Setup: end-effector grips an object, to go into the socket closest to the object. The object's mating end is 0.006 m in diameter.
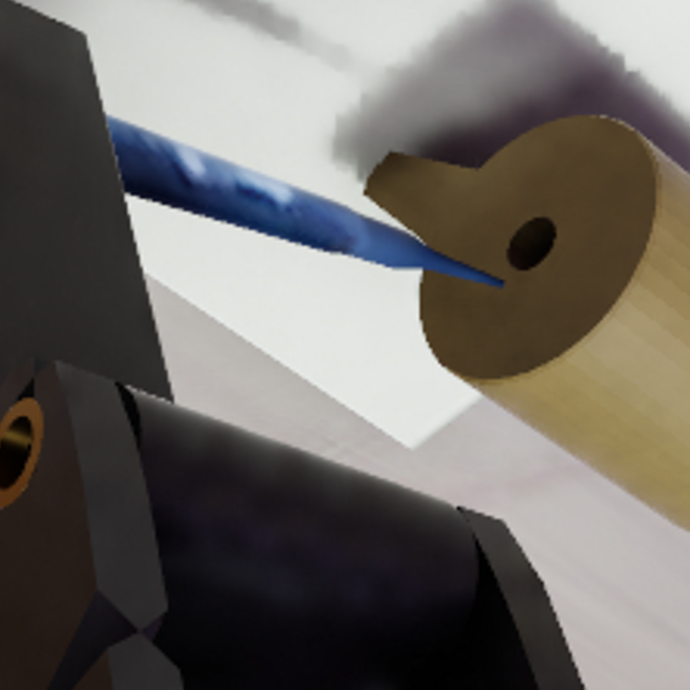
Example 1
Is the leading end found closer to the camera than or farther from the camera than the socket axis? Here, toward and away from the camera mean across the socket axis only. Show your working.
Leading end at [501, 283], socket at [531, 243]
Gap along the axis ≈ 2.3 mm
Pushed straight in, it lands at [514, 292]
Its miss has a component of 15.4 px closer to the camera
Scale that way ≈ 5.23 px/mm
Offset = 15.4 / 5.23 = 2.9 mm
=> closer
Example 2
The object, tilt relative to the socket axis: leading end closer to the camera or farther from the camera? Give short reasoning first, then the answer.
If it were straight, the object would be seen about 52° from end-on
It's seen about 46° from end-on
Its rear end leans 52 - 46 = 6° closer to the camera, so its leading end points farther from the camera
=> farther
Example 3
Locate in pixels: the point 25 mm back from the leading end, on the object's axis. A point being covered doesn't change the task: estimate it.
[348, 232]
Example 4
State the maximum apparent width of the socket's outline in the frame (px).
61
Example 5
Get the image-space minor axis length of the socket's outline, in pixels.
39
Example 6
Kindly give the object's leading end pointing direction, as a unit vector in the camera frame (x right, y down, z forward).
[0.80, 0.30, 0.52]
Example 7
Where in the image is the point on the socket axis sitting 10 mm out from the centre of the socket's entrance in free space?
[478, 203]
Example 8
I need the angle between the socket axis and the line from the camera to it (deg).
52
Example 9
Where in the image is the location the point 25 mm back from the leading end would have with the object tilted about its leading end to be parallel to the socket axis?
[361, 181]
